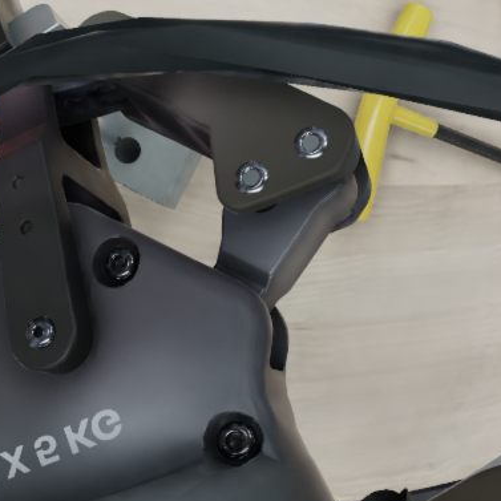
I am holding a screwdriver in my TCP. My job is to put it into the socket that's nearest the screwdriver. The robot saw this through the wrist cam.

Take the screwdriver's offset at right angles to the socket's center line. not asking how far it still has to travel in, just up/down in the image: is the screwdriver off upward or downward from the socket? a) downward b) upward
b
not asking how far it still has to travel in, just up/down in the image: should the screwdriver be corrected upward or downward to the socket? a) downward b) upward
a
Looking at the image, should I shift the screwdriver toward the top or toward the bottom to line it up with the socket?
Shift it toward the bottom of the image.
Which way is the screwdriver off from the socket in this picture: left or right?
left
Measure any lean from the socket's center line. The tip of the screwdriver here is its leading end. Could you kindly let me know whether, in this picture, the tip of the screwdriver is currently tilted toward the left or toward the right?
The tip is tilted toward the right.
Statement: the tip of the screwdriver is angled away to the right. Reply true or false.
true
